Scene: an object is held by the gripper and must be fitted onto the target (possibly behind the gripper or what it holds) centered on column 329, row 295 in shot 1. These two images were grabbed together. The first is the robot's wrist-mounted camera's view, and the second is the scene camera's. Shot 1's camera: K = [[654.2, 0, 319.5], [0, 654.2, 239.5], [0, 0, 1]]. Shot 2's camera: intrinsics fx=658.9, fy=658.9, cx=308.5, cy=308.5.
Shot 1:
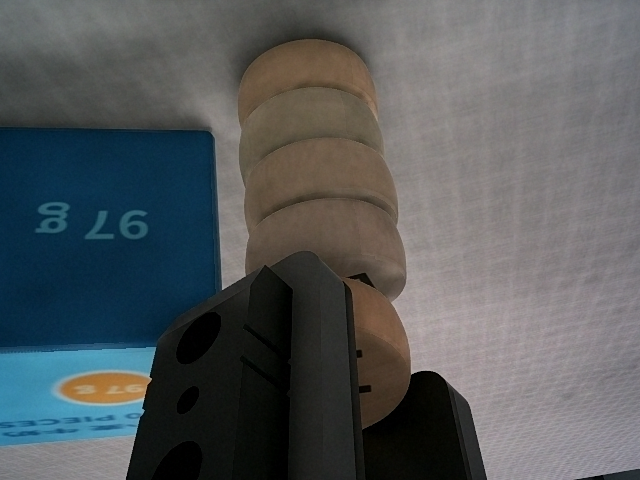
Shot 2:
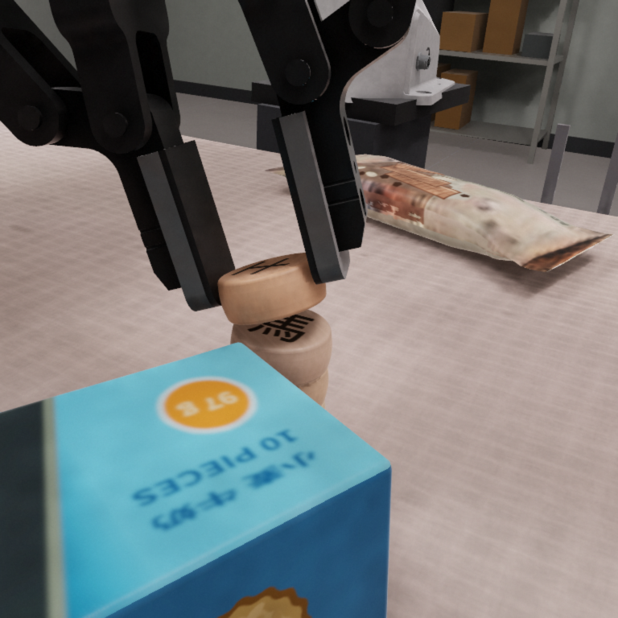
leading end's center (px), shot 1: [319, 332]
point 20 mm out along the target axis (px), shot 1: [348, 425]
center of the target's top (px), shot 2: [282, 325]
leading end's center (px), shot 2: [278, 308]
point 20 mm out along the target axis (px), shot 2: [285, 249]
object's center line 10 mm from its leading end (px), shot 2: [267, 268]
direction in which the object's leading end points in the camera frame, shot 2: [0.25, 0.94, 0.23]
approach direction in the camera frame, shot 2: [-0.06, 0.89, 0.45]
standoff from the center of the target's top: 6 mm
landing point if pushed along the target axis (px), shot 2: [277, 329]
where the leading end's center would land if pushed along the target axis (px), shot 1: [315, 299]
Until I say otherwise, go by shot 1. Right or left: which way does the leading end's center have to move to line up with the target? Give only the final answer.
right
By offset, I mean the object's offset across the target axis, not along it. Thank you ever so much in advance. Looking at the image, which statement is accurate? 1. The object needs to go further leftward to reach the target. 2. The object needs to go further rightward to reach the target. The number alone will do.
2
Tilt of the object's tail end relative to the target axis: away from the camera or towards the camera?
towards
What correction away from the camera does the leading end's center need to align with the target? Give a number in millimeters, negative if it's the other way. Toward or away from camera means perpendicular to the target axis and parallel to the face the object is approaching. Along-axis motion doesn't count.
0
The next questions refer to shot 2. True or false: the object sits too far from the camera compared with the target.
False
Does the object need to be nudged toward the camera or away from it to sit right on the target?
Away from it
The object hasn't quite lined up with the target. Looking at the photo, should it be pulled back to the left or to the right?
It should be pulled back to the right.
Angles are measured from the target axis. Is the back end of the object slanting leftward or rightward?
It slants leftward.
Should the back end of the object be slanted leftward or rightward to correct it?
It should be slanted rightward.
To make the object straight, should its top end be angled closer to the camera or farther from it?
It should be angled closer to the camera.
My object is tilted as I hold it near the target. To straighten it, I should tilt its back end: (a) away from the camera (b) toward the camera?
b
